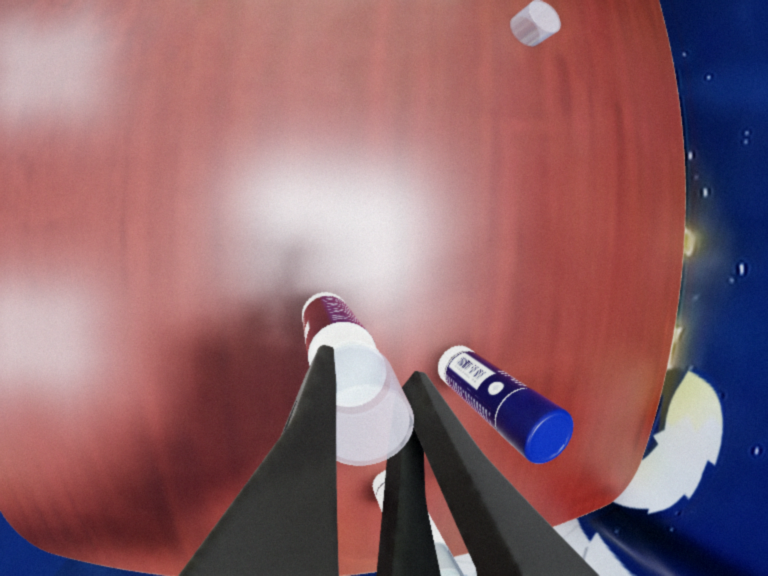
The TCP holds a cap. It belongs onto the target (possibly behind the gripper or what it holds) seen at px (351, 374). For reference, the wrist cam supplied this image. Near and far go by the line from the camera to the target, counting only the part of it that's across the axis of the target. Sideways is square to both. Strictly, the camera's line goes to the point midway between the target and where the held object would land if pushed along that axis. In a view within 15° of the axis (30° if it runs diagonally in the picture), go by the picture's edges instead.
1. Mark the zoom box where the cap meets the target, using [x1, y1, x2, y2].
[290, 320, 440, 470]
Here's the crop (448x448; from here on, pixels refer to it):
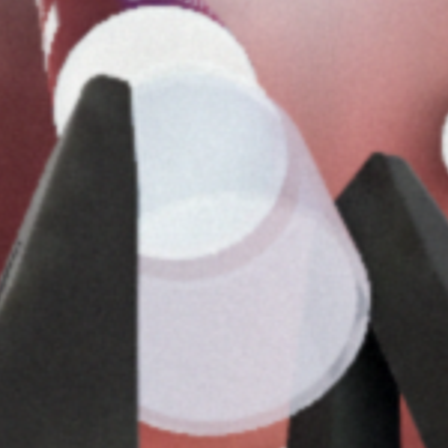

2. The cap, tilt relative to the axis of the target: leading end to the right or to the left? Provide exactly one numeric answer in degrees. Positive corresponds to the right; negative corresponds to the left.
5

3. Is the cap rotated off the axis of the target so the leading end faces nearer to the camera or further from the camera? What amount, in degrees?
Nearer, 5°

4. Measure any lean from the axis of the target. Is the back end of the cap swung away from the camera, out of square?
Yes

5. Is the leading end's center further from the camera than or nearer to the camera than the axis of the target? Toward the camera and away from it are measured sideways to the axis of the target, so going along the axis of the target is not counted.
Further

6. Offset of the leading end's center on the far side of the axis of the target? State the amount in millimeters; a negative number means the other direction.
1.6
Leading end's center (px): (189, 186)
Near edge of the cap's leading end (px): (143, 83)
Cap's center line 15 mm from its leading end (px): (209, 264)
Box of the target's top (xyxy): [73, 59, 289, 261]
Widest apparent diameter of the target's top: 216 px
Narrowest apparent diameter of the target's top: 197 px
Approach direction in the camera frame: [-0.24, -0.14, 0.96]
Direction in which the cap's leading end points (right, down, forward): [-0.19, -0.25, 0.95]
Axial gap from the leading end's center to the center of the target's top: 2.3 mm
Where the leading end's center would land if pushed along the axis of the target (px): (186, 178)
